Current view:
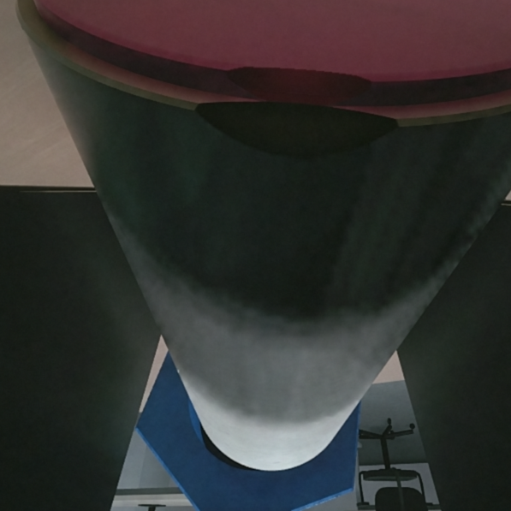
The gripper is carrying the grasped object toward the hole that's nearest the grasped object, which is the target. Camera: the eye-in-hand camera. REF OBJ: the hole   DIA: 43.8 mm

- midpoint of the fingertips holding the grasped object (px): (275,210)
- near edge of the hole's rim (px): (253,470)
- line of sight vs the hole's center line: 16 degrees
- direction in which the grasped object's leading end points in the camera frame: [-0.03, 0.64, 0.77]

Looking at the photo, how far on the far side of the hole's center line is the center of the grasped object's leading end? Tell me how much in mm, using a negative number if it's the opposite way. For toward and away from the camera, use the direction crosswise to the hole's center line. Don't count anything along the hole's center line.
-2
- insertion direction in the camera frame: [-0.03, 0.62, 0.79]

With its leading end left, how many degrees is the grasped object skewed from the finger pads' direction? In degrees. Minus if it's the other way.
0

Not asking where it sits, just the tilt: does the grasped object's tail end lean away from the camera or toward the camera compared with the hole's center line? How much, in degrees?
away, 2 degrees

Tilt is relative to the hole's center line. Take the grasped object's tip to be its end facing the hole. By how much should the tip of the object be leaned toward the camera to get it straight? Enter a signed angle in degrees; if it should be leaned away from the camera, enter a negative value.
-2°
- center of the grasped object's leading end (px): (271,383)
